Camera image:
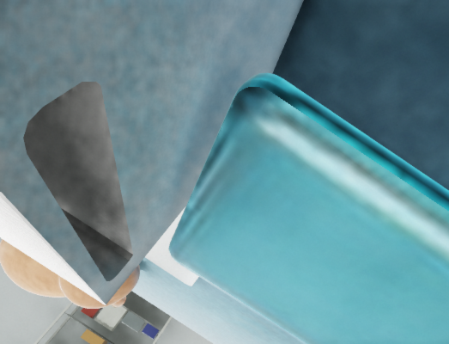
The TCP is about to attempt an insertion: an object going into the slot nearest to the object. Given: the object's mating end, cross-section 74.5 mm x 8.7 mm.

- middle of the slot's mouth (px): (105, 227)
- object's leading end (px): (195, 184)
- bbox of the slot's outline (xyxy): [27, 81, 132, 281]
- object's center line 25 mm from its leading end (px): (275, 235)
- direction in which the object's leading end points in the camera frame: [-0.84, -0.54, -0.02]
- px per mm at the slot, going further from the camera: 1.9
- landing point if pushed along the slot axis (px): (174, 170)

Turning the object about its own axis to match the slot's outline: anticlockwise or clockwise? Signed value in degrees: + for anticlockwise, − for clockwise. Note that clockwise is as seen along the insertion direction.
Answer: +13

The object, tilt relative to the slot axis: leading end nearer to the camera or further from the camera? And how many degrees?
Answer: 0 degrees

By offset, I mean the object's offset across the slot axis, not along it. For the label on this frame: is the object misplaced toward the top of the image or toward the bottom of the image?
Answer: Top

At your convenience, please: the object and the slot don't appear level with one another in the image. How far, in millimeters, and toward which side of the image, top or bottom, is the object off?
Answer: Toward the top, 18 mm

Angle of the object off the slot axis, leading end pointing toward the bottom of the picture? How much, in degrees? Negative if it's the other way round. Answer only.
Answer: +1

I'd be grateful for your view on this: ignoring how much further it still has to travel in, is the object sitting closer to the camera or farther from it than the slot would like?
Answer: farther
